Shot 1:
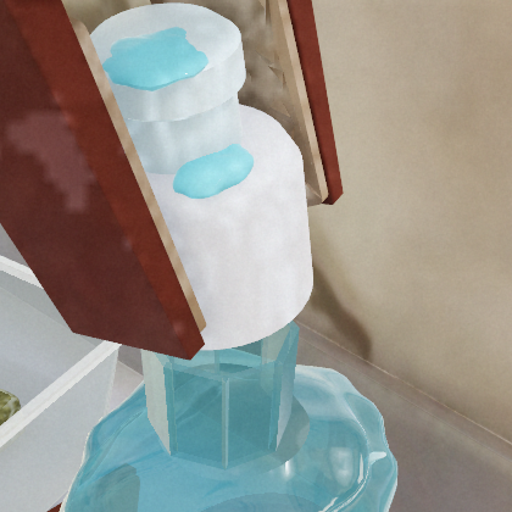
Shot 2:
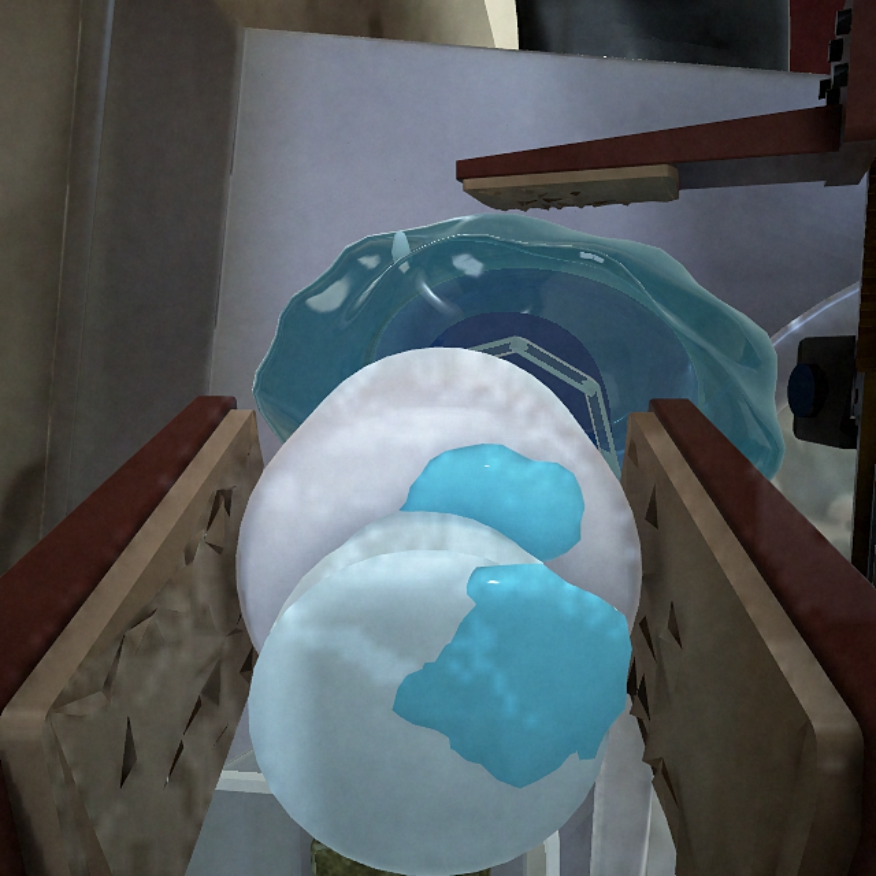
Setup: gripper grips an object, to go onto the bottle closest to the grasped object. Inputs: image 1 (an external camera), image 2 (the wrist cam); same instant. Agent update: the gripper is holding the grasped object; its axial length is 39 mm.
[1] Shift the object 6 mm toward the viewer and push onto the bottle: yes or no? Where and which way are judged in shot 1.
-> No. Swing the object's back end 9.3° to the right and 3.4° away from the viewer, pivoting on its leading end. Then make that move, and guide it straight on.
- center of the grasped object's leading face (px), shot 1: x=218, y=283
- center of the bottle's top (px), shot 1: x=220, y=328
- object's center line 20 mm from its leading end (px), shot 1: x=195, y=170
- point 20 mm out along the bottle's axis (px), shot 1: x=220, y=215
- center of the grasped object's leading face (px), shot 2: x=441, y=501
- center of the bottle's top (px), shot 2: x=496, y=459
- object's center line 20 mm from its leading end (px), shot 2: x=437, y=579
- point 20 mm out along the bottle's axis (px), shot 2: x=474, y=494
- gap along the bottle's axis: 4 mm
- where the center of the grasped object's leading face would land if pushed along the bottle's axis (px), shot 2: x=448, y=494
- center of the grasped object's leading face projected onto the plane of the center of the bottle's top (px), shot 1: x=218, y=304
